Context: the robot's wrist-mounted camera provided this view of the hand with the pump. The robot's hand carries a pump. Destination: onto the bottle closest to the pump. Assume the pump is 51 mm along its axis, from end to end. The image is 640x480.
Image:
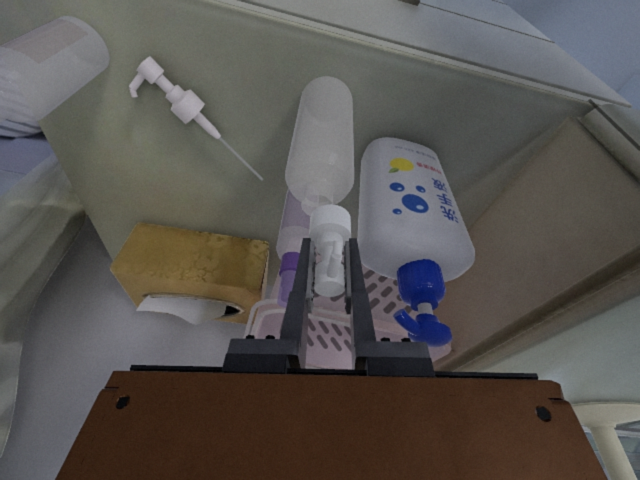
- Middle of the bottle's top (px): (318, 191)
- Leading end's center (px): (330, 218)
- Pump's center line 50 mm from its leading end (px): (330, 286)
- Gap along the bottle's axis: 15 mm
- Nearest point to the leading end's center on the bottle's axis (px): (316, 207)
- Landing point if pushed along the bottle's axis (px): (331, 202)
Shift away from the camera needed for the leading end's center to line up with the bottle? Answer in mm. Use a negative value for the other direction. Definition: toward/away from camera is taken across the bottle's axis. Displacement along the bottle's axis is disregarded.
-9
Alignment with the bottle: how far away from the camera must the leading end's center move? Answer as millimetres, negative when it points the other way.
-9
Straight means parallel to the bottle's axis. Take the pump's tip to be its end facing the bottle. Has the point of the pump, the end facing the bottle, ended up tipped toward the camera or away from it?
Away from it
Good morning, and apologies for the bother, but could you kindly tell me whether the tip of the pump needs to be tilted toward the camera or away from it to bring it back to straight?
Toward
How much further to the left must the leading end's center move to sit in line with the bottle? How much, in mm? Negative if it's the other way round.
9
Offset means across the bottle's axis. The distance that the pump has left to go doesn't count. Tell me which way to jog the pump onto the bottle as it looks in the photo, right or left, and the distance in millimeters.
Left, 9 millimeters
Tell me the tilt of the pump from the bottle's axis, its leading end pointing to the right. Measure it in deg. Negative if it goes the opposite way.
-2.0
